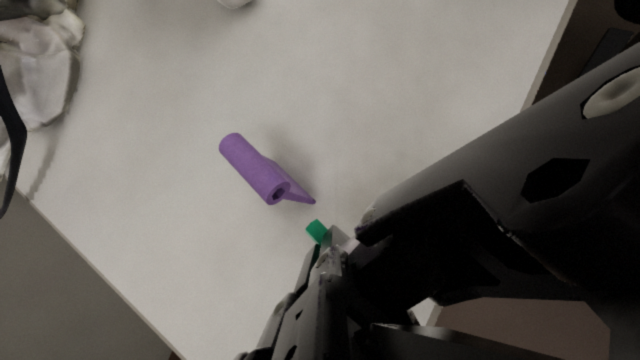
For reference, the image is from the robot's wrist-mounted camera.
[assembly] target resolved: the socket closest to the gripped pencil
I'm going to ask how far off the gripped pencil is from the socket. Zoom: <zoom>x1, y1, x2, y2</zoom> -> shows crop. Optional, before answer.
<zoom>240, 150, 350, 260</zoom>
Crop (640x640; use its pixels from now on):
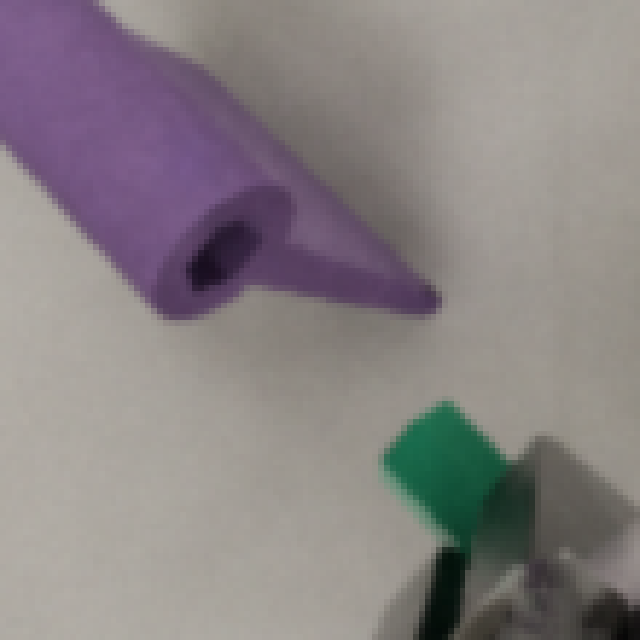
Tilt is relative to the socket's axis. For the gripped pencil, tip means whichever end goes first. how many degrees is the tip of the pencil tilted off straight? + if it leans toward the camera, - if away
+6.3°
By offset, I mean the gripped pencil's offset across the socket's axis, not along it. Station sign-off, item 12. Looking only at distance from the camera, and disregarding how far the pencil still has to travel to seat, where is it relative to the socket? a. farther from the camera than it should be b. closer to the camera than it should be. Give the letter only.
b
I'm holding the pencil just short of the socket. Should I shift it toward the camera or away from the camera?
I should shift it away from the camera.
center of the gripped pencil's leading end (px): [411, 436]
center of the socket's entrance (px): [225, 253]
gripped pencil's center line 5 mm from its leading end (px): [455, 482]
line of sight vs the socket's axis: 61.8°
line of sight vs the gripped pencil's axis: 77.3°
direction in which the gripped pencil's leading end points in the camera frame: [-0.69, -0.65, 0.31]
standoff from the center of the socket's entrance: 27.2 mm
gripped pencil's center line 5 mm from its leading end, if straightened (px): [454, 481]
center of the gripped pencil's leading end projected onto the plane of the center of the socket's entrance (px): [199, 217]
